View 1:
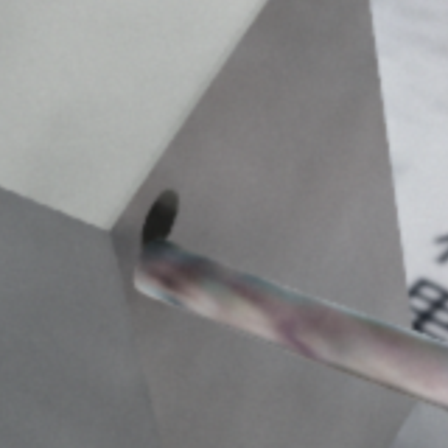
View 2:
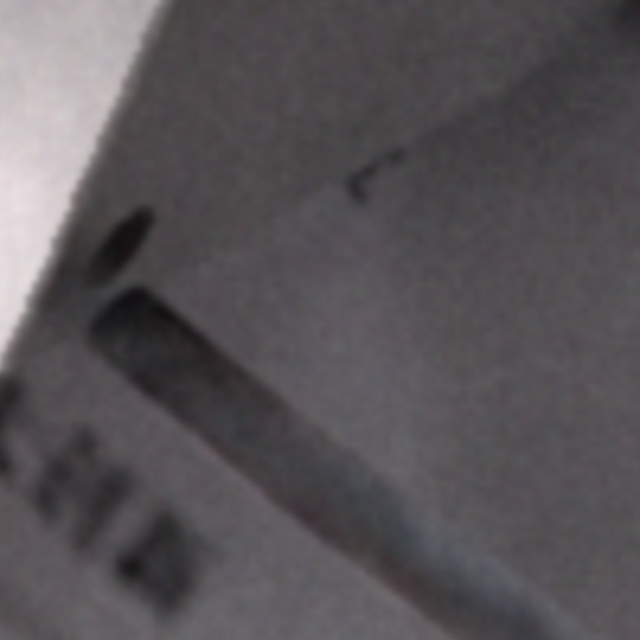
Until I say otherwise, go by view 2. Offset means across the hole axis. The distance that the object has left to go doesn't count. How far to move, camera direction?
2.5 mm toward the camera.
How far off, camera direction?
2.5 mm too far from the camera.
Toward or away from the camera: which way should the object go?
Toward the camera
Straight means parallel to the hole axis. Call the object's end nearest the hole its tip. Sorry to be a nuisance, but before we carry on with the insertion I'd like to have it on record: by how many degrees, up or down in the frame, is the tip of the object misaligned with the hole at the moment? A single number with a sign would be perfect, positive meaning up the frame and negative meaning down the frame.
+2°
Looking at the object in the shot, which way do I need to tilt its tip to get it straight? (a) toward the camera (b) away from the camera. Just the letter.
a
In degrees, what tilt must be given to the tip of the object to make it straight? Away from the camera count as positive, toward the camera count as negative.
-3°
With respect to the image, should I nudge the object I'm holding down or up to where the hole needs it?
up
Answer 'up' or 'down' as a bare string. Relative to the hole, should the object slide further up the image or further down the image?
up
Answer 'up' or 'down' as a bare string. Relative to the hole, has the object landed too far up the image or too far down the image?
down
